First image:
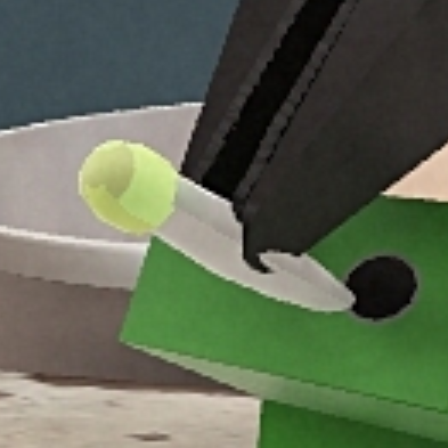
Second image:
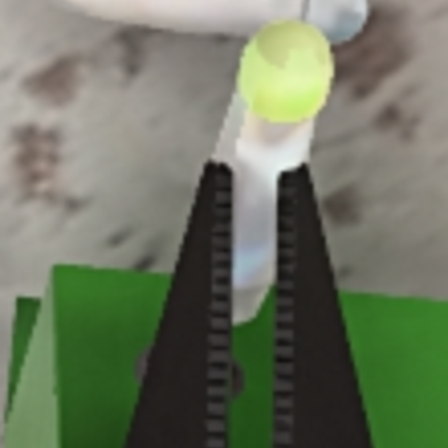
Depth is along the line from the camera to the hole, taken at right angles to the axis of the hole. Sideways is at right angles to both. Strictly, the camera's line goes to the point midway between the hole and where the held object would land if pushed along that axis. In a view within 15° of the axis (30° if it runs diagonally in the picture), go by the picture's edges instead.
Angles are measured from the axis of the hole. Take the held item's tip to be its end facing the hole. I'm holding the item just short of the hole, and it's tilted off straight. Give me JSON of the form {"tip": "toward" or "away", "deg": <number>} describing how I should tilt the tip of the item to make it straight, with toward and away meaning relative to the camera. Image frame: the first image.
{"tip": "toward", "deg": 4.6}
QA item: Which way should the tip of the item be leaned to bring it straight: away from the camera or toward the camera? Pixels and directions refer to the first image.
The tip should be leaned 4.6° toward the camera.
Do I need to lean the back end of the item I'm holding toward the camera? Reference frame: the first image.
No.
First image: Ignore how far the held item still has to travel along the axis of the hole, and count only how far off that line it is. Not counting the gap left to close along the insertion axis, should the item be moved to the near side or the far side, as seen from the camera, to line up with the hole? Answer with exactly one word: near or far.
near
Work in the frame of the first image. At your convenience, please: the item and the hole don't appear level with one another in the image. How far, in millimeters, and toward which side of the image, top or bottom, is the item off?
Toward the bottom, 2.9 mm
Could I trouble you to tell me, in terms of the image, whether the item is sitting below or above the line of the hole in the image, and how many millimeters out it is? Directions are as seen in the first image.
Below, 2.9 mm
